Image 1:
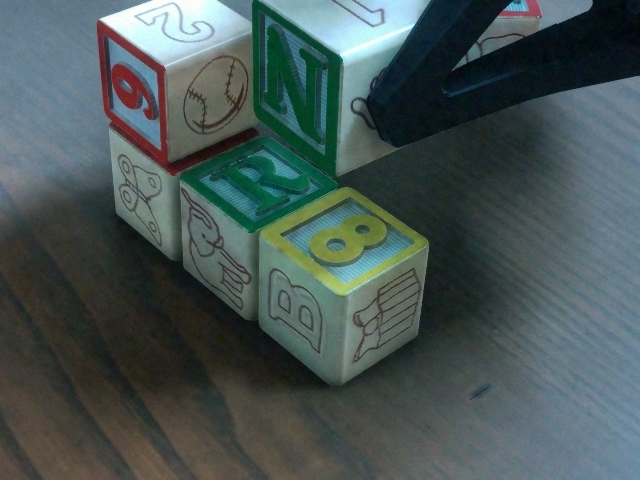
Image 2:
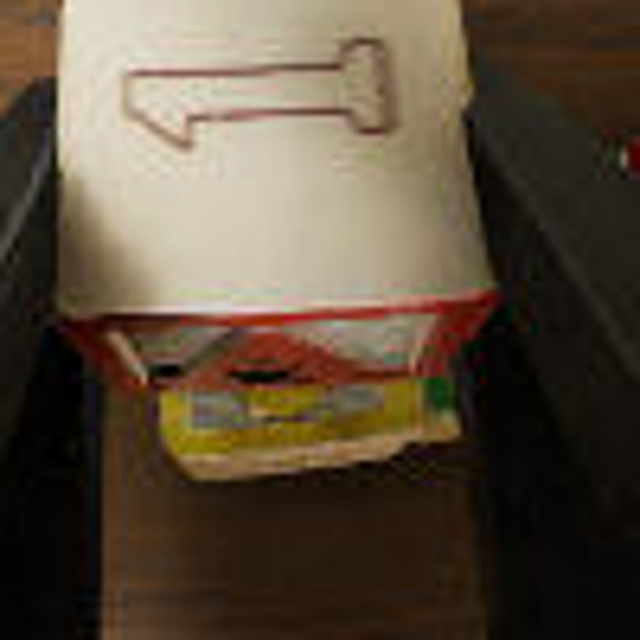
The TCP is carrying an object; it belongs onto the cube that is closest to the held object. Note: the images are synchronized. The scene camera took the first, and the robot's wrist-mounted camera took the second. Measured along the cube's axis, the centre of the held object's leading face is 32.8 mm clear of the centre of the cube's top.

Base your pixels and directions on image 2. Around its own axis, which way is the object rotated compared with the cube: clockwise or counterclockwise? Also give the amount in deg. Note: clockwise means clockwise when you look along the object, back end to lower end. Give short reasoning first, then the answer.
Across its lower end, its midline runs from [114, 240] to [431, 222]
Matched to the cube, that would run from [114, 251] to [429, 211]
So it's rolled about 4° clockwise
Answer: 4° clockwise
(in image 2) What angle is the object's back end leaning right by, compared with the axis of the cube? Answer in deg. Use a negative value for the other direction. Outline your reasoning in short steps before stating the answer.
Lower end at [272, 233]
30 mm back along its center line: [265, 105]
If it were straight, that would be at [264, 112]
The difference has a component of 0.7 px right
At about 14.41 px/mm, that's 0.7 / 14.41 = 0.0 mm
Its back end leans asin(0.0 / 30) = 0° that way
Answer: 0
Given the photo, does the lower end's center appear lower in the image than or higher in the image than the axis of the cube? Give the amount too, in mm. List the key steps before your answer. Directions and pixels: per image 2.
Lower end at [272, 233], cube at [281, 324]
Gap along the axis ≈ 32.8 mm
Pushed straight on, it lands at [278, 310]
Its miss has a component of 13.4 px toward the top of the picture
Scale that way ≈ 8.11 px/mm
Offset = 13.4 / 8.11 = 1.7 mm
Answer: 1.7 mm higher
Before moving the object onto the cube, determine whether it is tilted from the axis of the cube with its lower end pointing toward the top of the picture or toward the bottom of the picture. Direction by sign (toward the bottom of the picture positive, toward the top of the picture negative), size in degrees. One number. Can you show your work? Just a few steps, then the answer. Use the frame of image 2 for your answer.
Lower end at [272, 233]
30 mm back along its center line: [265, 105]
If it were straight, that would be at [264, 112]
The difference has a component of 6.7 px toward the top of the picture
At about 13.19 px/mm, that's 6.7 / 13.19 = 0.5 mm
Its back end leans asin(0.5 / 30) = 1° that way, so its lower end points toward the bottom of the picture
Answer: 1
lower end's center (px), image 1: [347, 125]
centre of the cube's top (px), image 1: [344, 237]
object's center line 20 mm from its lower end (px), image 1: [351, 45]
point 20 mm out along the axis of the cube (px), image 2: [278, 283]
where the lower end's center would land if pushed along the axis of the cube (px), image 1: [339, 240]
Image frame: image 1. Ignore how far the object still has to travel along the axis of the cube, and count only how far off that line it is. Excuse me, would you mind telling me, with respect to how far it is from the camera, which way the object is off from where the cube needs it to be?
Too near the camera
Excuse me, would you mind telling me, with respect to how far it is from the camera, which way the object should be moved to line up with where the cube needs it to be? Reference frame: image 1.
Farther from the camera
